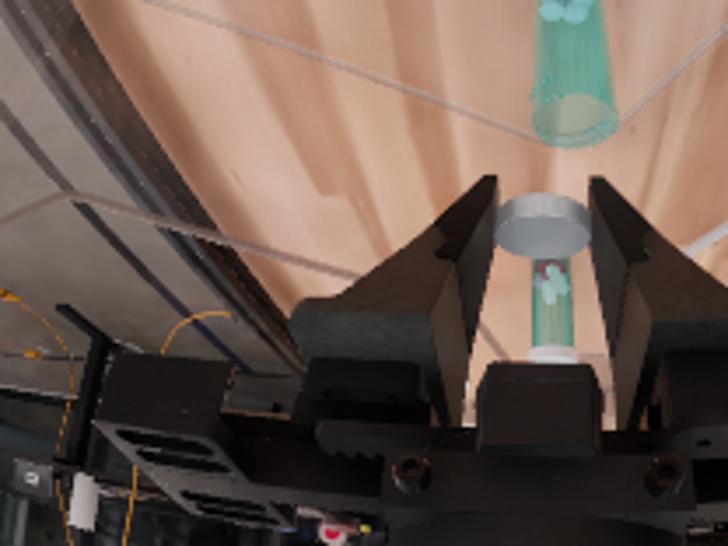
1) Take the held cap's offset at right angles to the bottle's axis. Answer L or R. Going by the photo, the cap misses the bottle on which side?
L

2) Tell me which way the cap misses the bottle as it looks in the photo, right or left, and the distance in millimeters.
Left, 9 millimeters

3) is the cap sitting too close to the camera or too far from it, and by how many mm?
too far from the camera, 20 mm
